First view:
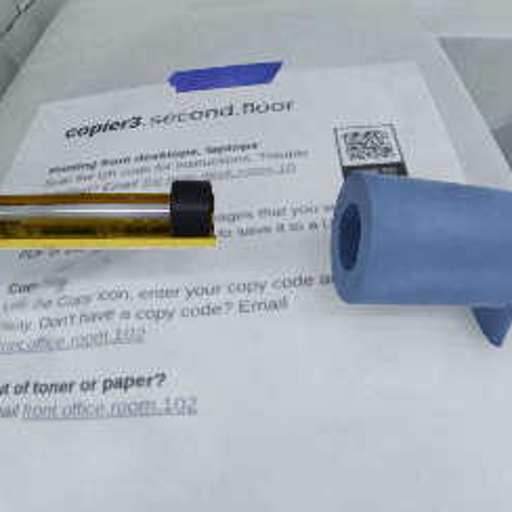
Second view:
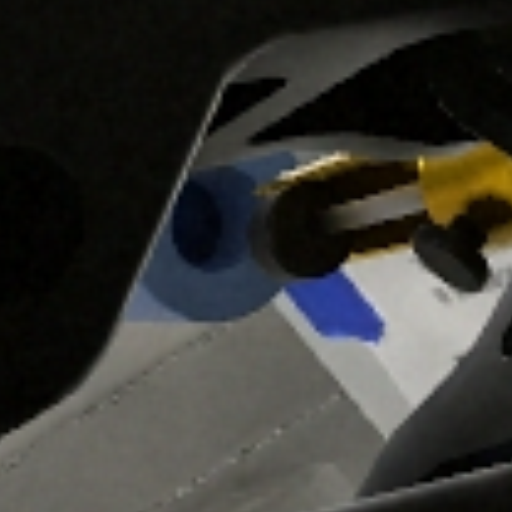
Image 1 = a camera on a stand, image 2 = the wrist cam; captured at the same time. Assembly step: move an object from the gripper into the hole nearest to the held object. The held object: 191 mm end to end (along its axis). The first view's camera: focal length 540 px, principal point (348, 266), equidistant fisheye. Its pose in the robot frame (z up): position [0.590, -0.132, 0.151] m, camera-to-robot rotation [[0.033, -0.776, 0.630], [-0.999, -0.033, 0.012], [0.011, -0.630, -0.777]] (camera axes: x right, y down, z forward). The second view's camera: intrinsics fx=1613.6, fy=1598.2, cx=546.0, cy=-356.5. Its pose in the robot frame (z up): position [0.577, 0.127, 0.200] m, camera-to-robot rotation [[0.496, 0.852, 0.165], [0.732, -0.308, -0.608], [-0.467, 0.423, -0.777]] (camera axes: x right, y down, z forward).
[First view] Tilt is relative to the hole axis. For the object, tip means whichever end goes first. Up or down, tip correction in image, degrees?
Down 3°
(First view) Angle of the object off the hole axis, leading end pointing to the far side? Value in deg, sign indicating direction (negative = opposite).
-1
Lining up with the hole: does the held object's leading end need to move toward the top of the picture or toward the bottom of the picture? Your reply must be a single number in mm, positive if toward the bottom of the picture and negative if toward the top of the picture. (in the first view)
3.5
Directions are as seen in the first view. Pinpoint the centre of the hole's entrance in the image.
(348, 237)
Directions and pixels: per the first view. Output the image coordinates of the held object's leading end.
(215, 214)
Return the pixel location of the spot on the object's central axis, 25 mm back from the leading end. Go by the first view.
(119, 214)
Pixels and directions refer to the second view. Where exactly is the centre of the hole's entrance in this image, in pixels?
(220, 217)
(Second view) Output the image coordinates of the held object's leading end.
(292, 228)
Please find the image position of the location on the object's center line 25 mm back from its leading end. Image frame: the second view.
(352, 211)
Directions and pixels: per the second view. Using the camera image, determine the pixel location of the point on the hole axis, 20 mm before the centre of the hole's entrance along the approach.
(256, 211)
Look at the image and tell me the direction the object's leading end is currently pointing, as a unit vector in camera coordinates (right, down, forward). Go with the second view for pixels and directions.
[-0.49, 0.39, 0.78]
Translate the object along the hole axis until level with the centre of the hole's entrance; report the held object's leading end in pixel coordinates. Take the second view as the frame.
(224, 237)
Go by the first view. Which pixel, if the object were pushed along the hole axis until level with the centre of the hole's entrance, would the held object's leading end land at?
(348, 224)
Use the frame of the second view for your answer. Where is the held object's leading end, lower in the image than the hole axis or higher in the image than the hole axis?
Lower
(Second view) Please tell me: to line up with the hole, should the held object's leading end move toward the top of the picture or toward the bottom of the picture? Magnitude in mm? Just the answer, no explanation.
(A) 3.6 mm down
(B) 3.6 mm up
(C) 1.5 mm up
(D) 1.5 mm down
B
